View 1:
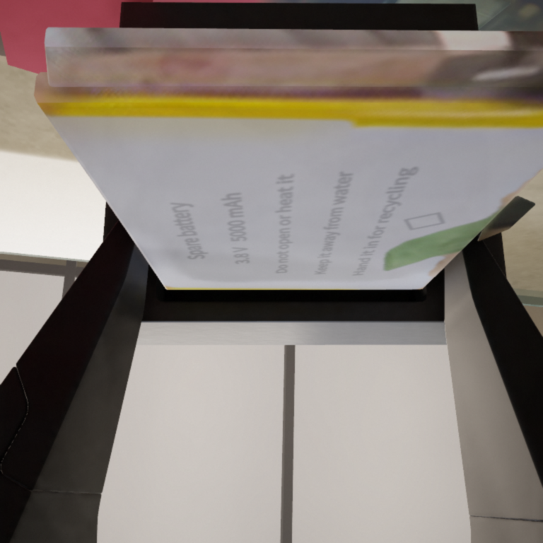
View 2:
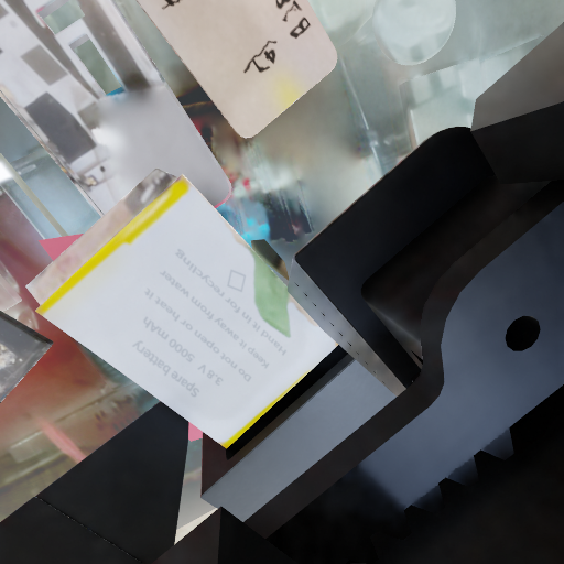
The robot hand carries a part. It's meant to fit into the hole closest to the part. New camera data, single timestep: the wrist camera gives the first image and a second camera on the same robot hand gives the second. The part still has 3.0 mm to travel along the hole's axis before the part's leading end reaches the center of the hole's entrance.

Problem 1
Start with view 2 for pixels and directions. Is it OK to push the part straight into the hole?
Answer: Yes. It's lined up and straight, so push it straight in.
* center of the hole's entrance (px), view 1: (291, 284)
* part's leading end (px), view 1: (293, 282)
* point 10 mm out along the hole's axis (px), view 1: (293, 272)
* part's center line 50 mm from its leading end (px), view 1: (304, 200)
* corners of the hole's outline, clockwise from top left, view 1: (157, 266), (424, 266), (427, 301), (155, 301)
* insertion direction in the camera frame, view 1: [-0.01, 0.28, 0.96]
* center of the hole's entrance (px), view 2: (286, 399)
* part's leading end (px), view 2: (282, 395)
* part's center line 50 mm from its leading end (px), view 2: (188, 312)
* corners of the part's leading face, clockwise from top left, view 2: (227, 440), (335, 342), (339, 347), (228, 448)
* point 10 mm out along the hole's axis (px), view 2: (270, 384)
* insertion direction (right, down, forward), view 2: [0.63, 0.70, 0.34]
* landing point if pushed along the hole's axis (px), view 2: (287, 399)
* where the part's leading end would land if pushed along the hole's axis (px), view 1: (293, 285)
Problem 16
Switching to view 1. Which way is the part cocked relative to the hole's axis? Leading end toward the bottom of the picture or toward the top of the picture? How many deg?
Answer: 0°
